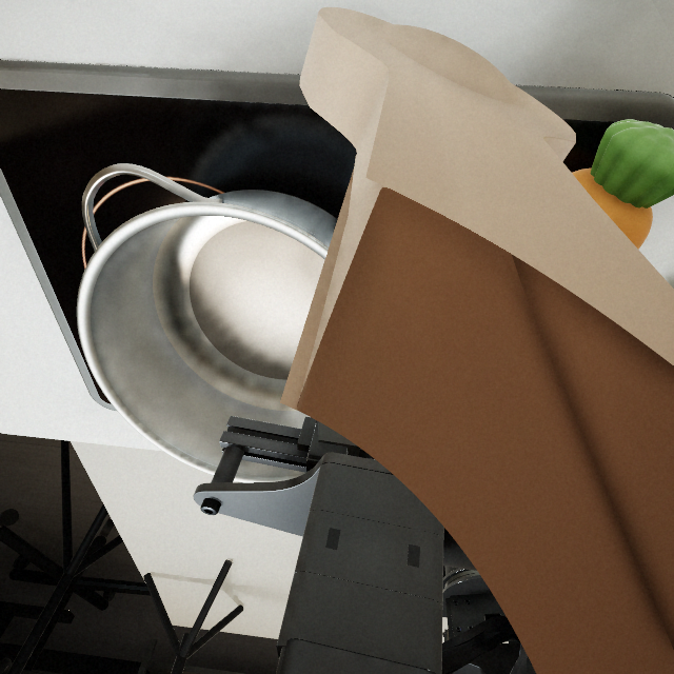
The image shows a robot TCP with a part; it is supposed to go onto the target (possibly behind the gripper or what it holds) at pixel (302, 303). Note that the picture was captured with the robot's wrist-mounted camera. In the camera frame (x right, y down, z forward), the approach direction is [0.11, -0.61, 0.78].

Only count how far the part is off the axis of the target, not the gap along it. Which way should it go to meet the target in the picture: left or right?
Right

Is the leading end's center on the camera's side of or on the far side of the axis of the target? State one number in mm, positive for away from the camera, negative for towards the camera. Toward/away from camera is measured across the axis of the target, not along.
-2

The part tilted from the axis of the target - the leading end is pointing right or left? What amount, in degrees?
Right, 6°
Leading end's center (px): [273, 307]
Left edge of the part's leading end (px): [174, 267]
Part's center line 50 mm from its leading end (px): [234, 367]
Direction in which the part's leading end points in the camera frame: [0.17, -0.50, 0.85]
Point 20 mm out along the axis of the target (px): [295, 327]
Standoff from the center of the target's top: 13 mm
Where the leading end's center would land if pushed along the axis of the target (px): [279, 292]
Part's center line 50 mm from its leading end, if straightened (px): [245, 381]
